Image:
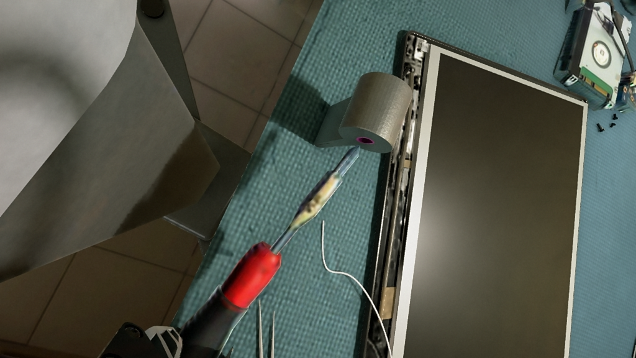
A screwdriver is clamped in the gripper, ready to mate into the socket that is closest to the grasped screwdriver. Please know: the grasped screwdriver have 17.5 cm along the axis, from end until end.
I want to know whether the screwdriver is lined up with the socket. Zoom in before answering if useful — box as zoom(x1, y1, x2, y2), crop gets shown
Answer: zoom(300, 130, 400, 230)
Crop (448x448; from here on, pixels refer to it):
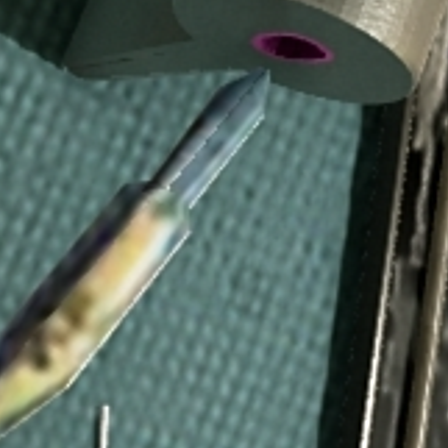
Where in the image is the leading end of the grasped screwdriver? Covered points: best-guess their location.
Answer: [264, 68]
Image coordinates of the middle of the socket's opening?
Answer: [290, 48]
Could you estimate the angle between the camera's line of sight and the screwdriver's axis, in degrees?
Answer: 75°
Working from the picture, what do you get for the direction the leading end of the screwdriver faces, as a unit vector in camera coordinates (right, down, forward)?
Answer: [0.59, -0.80, 0.07]
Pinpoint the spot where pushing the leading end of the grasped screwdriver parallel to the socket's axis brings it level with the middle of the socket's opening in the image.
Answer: [271, 51]
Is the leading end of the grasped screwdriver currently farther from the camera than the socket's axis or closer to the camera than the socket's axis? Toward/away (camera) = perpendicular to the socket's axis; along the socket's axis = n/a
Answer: Farther
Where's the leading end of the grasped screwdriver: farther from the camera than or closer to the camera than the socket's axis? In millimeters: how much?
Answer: Farther, 3 mm
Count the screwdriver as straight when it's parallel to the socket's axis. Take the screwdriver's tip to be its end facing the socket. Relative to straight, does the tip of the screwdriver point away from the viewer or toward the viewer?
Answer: toward
